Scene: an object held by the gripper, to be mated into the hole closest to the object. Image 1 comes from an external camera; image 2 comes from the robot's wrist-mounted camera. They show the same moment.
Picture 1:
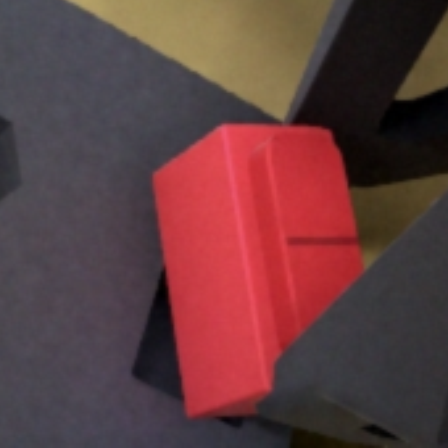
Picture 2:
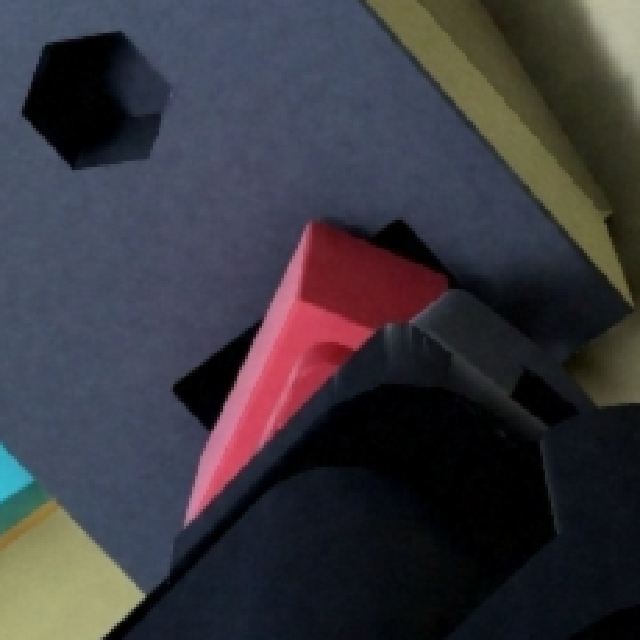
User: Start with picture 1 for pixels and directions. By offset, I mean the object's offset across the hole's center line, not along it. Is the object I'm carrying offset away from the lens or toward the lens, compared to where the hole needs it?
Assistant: It's offset toward the lens.
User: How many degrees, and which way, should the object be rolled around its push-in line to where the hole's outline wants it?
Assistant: 27° clockwise.
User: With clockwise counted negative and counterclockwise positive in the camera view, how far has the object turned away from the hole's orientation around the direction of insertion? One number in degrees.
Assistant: +27°
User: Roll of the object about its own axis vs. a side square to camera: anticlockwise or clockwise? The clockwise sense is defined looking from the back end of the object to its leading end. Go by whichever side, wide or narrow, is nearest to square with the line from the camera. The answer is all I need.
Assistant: Clockwise
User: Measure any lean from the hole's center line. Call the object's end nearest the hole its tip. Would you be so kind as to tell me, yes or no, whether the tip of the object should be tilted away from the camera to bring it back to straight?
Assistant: No
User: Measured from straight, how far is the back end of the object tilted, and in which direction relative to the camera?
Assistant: 3°, toward the camera
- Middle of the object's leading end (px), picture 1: [222, 290]
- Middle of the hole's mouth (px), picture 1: [218, 287]
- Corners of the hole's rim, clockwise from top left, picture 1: [197, 155], [297, 209], [240, 430], [130, 375]
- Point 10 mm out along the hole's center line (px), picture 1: [260, 268]
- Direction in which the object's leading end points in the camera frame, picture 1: [-0.38, 0.37, 0.85]
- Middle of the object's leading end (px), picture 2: [321, 371]
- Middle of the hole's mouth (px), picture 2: [331, 358]
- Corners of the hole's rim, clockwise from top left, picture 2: [168, 388], [399, 215], [499, 328], [266, 493]
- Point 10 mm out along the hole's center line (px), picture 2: [329, 405]
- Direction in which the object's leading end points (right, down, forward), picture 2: [0.15, -0.26, 0.95]
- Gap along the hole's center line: 2 mm
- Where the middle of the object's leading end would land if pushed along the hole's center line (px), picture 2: [321, 362]
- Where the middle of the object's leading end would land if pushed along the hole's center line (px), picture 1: [214, 294]
